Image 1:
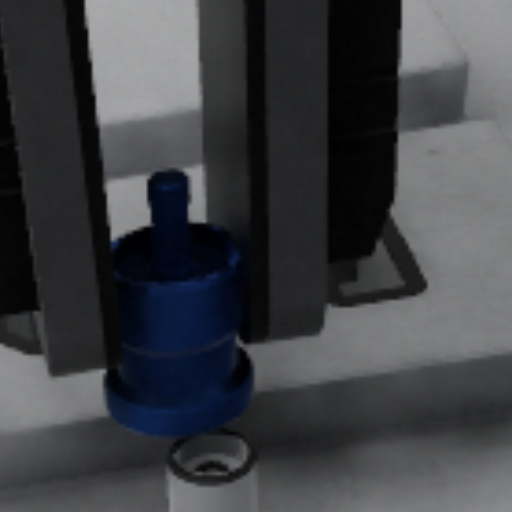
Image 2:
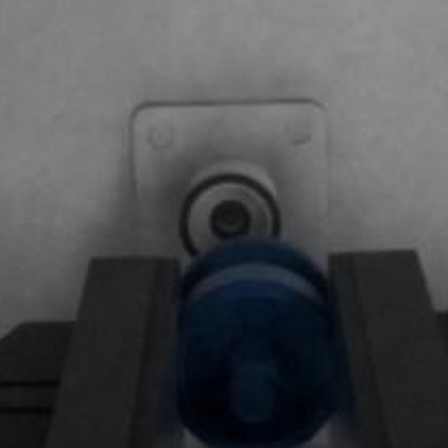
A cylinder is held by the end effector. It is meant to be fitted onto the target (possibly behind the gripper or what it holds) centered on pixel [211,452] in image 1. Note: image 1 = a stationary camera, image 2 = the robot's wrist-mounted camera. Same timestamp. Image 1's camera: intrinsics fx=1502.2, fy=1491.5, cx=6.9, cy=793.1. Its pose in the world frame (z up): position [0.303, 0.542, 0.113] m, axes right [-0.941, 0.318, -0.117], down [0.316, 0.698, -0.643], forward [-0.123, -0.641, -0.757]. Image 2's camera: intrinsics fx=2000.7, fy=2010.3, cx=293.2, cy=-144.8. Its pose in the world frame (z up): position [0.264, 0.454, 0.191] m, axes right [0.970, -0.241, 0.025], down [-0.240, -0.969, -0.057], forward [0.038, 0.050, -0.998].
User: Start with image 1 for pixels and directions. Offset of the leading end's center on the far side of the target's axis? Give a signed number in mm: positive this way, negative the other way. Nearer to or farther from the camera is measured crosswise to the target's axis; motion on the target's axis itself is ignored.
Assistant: 7.3
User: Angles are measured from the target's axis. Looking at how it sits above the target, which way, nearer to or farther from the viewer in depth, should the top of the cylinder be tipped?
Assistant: Toward the viewer
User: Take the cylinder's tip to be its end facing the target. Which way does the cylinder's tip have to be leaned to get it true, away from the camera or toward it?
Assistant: Away
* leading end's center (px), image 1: (179, 400)
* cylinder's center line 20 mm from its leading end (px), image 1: (169, 201)
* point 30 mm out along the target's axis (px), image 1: (206, 146)
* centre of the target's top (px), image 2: (229, 225)
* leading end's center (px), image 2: (252, 321)
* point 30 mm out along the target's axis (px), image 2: (226, 281)
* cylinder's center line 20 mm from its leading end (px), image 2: (253, 388)
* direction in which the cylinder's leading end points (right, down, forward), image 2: [-0.03, -0.01, 1.00]
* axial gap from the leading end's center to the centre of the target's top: 1.0 mm
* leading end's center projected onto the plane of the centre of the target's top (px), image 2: (252, 319)
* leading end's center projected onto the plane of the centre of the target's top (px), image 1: (179, 408)
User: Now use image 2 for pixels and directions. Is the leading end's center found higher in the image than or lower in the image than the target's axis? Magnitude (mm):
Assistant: lower, 7.6 mm
